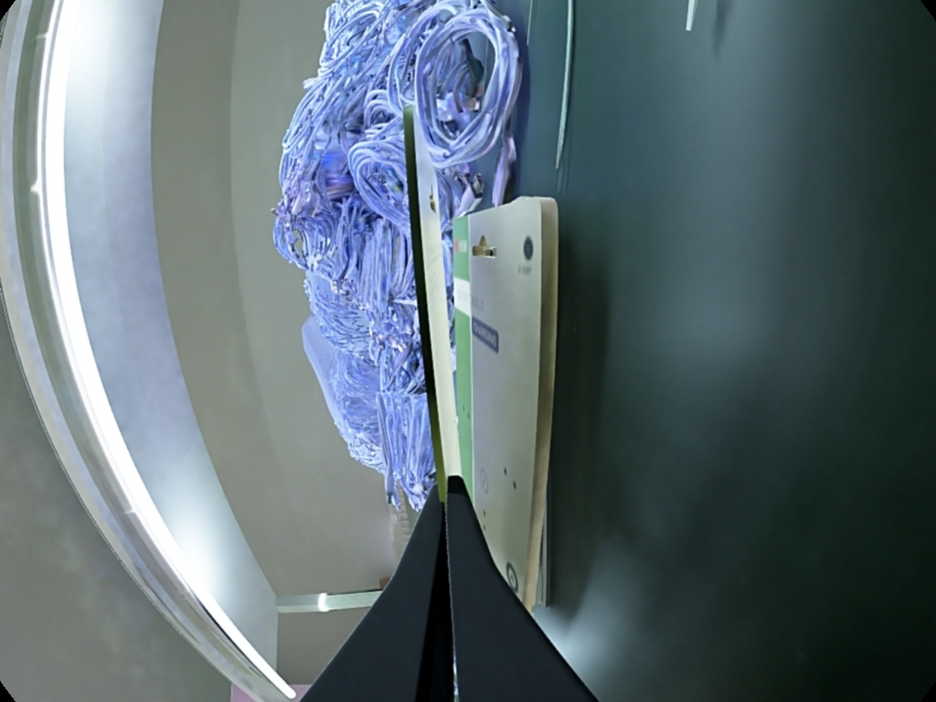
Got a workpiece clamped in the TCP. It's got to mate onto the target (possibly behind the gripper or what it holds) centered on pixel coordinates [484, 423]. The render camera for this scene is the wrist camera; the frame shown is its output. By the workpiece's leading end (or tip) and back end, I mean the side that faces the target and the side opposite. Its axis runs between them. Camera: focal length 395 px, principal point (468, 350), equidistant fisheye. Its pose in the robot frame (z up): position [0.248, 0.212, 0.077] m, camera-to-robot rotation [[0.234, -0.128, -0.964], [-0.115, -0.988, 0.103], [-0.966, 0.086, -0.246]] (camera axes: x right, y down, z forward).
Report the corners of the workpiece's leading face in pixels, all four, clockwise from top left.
(411, 90), (436, 178), (467, 531), (474, 691)

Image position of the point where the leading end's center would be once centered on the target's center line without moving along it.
(439, 429)

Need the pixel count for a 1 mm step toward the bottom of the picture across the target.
2.3

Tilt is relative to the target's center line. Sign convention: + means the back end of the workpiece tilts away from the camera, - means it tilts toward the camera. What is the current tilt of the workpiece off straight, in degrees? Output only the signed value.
+13

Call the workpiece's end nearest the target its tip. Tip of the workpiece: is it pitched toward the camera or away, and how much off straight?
Toward, 13°

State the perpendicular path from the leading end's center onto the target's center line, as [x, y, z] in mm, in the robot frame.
[-28.8, -2.5, 0.0]

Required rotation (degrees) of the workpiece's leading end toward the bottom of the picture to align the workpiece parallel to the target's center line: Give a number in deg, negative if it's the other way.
-3

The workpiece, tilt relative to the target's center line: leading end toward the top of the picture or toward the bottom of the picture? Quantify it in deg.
Down, 3°

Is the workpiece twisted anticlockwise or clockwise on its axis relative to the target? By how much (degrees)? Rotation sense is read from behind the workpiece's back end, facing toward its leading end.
Anticlockwise, 1°

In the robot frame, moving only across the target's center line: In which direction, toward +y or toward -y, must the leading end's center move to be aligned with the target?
-y

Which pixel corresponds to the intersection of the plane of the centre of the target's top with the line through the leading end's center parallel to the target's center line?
(505, 420)

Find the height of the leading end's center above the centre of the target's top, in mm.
20 mm

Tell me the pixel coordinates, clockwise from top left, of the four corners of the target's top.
(452, 218), (541, 193), (517, 640), (460, 511)

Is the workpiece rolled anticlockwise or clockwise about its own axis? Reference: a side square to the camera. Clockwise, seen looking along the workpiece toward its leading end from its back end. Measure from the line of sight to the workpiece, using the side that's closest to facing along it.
Clockwise

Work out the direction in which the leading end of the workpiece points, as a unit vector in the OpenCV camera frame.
[1.00, -0.08, 0.01]

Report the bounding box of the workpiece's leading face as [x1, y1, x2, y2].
[411, 90, 474, 691]

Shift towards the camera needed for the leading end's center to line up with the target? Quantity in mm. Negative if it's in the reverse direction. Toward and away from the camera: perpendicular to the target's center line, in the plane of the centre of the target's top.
-29

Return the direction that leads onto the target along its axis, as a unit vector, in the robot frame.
[0.00, 0.00, -1.00]
